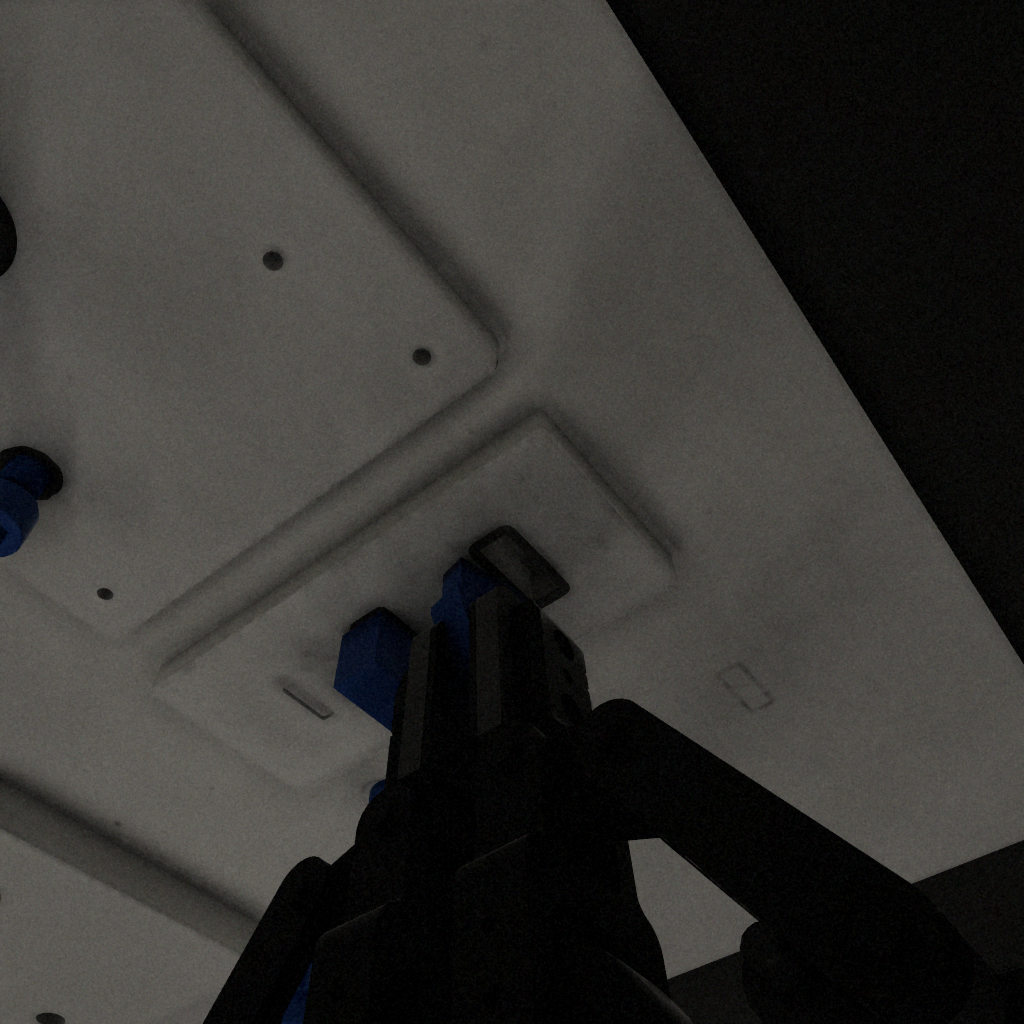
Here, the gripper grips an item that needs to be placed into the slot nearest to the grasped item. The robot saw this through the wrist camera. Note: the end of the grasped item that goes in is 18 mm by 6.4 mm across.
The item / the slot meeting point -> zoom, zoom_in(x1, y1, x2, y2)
zoom_in(340, 460, 610, 730)
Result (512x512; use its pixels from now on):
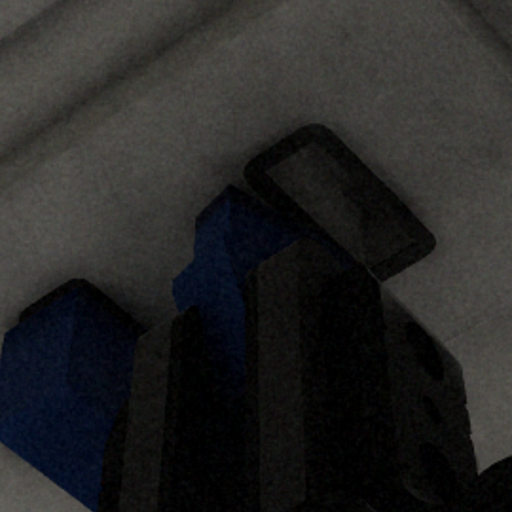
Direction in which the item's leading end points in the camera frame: [-0.03, -0.59, 0.80]
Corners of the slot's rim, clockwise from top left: (262, 172), (315, 139), (418, 243), (366, 273)
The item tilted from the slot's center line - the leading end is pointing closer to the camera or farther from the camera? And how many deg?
0 degrees
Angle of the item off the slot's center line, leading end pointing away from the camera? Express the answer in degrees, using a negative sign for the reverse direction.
0
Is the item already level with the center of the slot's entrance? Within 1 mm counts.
Yes
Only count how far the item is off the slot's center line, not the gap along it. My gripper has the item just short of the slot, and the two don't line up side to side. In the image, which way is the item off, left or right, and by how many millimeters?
Left, 7.7 mm
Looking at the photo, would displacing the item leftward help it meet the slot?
No
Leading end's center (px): (275, 237)
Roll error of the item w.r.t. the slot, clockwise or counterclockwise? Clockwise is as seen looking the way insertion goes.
Counterclockwise
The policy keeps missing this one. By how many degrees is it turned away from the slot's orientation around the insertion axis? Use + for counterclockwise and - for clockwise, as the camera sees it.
14°
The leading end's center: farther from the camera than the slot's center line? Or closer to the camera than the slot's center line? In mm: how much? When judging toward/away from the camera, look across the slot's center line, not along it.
3.7 mm farther
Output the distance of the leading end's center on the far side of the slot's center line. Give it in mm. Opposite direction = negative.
3.7
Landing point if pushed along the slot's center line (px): (275, 235)
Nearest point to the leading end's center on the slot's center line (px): (341, 210)
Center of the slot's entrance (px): (341, 208)
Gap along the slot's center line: 0.4 mm
